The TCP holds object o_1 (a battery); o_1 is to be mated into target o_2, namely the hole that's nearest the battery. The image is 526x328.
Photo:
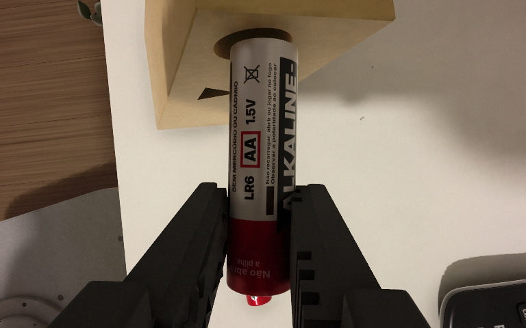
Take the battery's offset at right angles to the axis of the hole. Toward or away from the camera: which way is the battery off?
Toward the camera
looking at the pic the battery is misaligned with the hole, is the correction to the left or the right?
to the left
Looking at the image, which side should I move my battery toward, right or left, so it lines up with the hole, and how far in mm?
Left, 2 mm
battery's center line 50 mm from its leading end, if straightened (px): (297, 288)
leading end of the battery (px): (264, 48)
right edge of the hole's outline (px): (292, 40)
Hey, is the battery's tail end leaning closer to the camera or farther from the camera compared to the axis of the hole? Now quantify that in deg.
farther, 0.9°
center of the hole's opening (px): (252, 46)
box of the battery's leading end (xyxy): [230, 35, 298, 59]
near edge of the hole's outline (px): (249, 28)
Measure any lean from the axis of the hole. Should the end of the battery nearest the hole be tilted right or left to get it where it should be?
left
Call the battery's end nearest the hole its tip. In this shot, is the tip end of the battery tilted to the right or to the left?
It's tilted to the right.
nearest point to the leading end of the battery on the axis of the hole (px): (254, 60)
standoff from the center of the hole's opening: 3 mm
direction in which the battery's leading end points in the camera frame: [0.02, -1.00, -0.01]
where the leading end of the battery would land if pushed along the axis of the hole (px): (262, 33)
